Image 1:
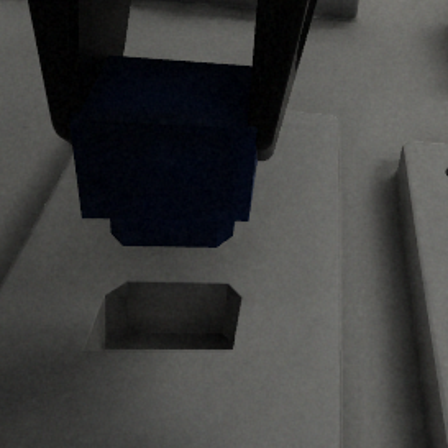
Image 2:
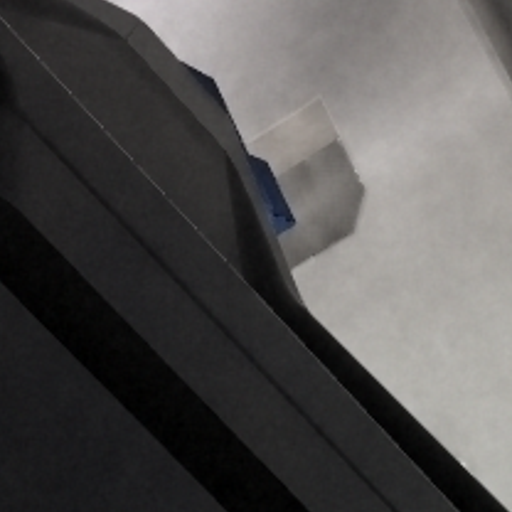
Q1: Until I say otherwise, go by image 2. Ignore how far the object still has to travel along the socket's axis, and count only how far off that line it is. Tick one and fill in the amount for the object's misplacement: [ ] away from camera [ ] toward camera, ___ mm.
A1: Toward camera, 2.8 mm

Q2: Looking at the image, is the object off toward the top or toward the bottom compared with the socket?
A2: It's off toward the bottom of the image.

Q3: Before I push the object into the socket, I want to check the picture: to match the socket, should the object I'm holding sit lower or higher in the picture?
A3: higher

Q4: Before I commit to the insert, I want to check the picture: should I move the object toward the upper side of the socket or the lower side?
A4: Move it toward the upper side in the picture.

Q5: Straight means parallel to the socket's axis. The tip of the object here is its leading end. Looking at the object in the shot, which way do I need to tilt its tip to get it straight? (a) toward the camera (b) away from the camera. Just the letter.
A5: b

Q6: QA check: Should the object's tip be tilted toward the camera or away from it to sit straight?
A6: The tip should be tilted 4° away from the camera.

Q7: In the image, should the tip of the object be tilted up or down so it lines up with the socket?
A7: up
